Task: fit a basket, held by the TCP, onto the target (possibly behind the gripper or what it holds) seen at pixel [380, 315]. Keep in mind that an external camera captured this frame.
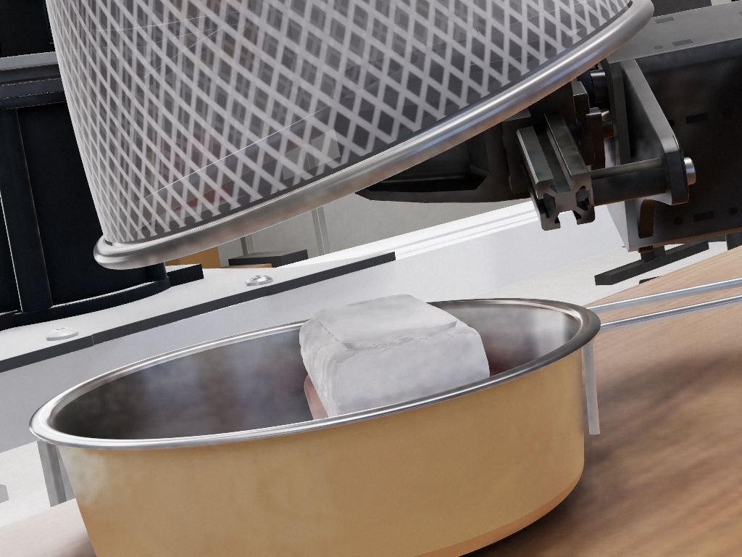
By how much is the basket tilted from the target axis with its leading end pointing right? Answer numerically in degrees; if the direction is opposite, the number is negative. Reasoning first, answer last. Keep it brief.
Leading end at (371, 141)
20 mm back along its center line: (326, 43)
If it were straight, that would be at (352, 35)
The difference has a component of 27.4 px left
At about 5.38 px/mm, that's 27.4 / 5.38 = 5.1 mm
Its upper end leans asin(5.1 / 20) = 15° that way, so its leading end points right
Answer: +15

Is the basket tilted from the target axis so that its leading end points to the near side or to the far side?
far side

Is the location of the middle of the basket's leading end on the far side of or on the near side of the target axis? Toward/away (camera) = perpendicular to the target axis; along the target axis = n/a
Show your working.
Leading end at (371, 141), target at (380, 315)
Gap along the axis ≈ 32.2 mm
Pushed straight on, it lands at (399, 308)
Its miss has a component of 3.6 px to the far side
Scale that way ≈ 0.79 px/mm
Offset = 3.6 / 0.79 = 4.6 mm
Answer: far side
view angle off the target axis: 81 deg
